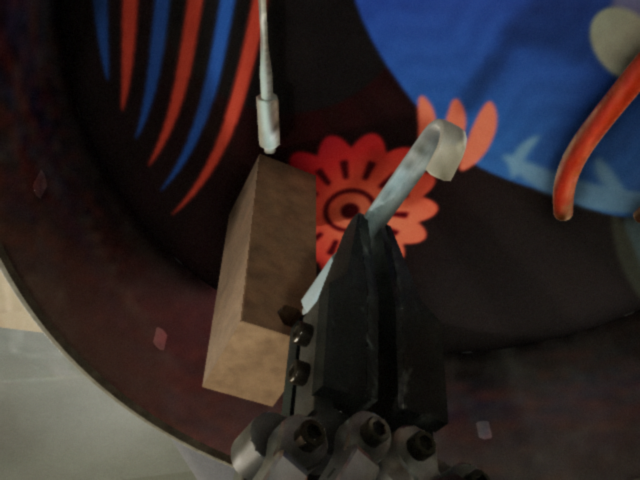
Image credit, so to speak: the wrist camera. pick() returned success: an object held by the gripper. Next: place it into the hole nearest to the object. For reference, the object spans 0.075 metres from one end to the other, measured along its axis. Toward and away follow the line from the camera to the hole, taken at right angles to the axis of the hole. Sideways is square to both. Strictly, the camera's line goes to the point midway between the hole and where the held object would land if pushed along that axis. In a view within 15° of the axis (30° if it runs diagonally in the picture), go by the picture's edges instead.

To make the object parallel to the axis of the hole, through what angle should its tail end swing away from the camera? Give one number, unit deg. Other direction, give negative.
-1

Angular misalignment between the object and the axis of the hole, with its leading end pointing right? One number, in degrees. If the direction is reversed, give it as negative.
-1

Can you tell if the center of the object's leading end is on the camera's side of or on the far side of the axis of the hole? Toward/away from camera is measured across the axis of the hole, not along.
camera's side

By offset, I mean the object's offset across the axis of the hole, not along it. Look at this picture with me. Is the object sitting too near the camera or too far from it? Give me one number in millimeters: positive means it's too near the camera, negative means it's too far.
+5 mm
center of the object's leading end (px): [307, 314]
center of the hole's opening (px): [291, 316]
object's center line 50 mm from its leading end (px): [395, 192]
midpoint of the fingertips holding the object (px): [366, 214]
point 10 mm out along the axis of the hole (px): [304, 296]
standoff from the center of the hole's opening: 9 mm
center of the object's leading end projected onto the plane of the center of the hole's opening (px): [295, 332]
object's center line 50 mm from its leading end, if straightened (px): [390, 191]
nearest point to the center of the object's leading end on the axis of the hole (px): [303, 298]
